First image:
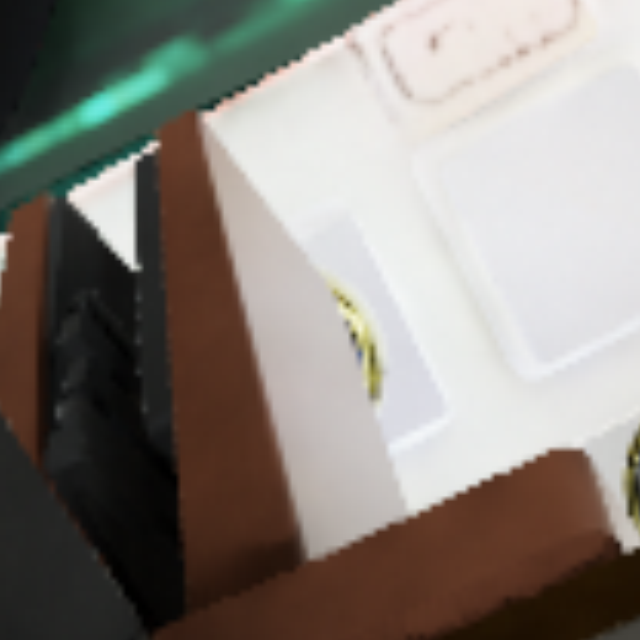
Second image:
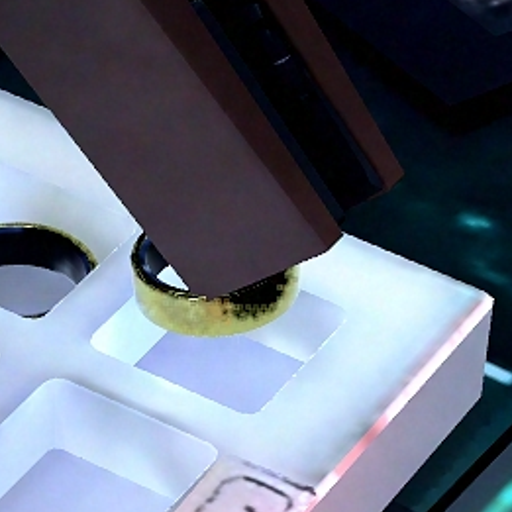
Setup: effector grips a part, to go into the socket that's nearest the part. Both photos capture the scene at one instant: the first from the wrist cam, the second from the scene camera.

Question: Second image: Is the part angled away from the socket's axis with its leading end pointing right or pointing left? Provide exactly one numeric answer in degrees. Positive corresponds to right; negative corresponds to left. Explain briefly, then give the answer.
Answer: Leading end at (218, 291)
10 mm back along its center line: (212, 232)
If it were straight, that would be at (221, 235)
The difference has a component of 9.7 px left
At about 7.23 px/mm, that's 9.7 / 7.23 = 1.3 mm
Its back end leans asin(1.3 / 10) = 7° that way, so its leading end points right
So: 7
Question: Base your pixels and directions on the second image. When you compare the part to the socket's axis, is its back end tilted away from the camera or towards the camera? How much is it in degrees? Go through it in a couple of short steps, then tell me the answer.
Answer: Leading end at (218, 291)
10 mm back along its center line: (212, 232)
If it were straight, that would be at (221, 235)
The difference has a component of 3.2 px away from the camera
At about 4.51 px/mm, that's 3.2 / 4.51 = 0.7 mm
Its back end leans asin(0.7 / 10) = 4° that way, so its leading end points towards the camera
So: 4° away
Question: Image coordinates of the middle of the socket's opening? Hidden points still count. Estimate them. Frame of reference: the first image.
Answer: (290, 361)
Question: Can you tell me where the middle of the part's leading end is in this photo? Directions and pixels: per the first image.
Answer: (279, 364)
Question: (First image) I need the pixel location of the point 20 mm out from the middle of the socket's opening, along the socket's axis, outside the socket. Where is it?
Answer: (234, 372)
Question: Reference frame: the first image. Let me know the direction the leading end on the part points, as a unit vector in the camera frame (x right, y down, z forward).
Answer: [0.20, -0.13, 0.97]
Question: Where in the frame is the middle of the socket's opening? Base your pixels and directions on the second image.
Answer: (220, 327)
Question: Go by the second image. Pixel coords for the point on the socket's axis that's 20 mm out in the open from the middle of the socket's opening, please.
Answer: (227, 217)
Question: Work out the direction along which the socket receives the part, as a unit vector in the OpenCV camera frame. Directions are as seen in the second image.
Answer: [-0.09, 0.77, 0.64]
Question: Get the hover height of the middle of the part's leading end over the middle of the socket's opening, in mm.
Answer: 7.1
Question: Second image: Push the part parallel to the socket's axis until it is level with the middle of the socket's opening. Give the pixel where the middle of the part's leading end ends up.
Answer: (215, 329)
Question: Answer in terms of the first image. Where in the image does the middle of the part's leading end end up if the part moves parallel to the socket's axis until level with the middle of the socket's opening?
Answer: (297, 361)
